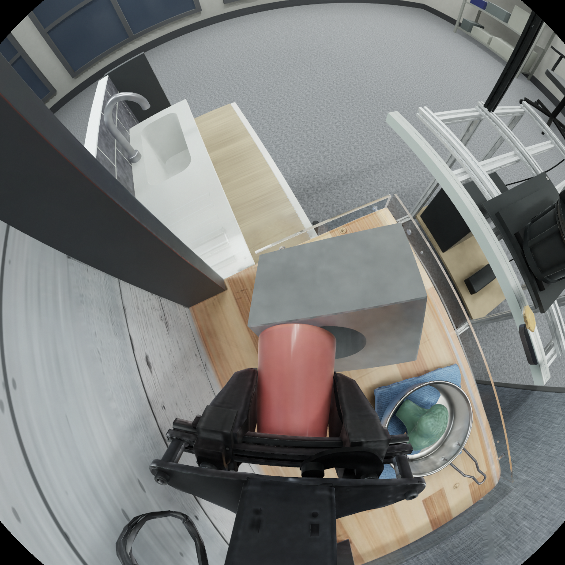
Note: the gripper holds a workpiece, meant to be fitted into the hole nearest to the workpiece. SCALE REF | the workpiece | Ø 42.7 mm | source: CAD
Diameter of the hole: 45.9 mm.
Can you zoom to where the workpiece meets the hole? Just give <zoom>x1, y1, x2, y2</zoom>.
<zoom>190, 240, 470, 520</zoom>
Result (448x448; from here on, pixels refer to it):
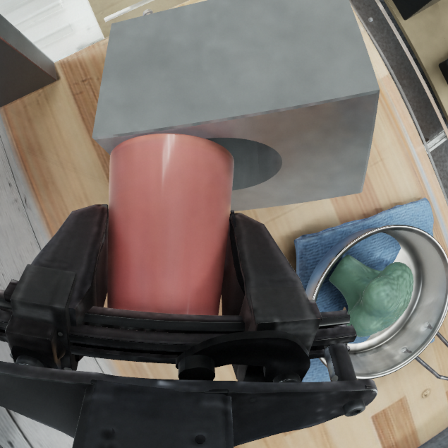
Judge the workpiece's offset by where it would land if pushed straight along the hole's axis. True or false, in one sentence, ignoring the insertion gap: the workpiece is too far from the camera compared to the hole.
False, it is not too far from the camera.
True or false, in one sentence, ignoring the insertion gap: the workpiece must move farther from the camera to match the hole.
True, it must move farther from the camera.
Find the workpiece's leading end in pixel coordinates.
[171, 163]
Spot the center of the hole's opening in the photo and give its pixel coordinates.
[218, 168]
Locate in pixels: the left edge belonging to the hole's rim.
[154, 167]
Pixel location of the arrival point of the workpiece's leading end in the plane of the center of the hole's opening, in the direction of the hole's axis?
[172, 159]
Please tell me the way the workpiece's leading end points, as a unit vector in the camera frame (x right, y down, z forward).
[0.08, -0.78, 0.62]
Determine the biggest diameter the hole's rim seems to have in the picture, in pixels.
127 px
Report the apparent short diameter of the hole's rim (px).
54 px
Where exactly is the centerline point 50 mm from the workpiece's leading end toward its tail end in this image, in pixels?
[162, 309]
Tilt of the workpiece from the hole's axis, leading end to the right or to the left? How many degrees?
Right, 0.4°
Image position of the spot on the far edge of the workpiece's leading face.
[174, 186]
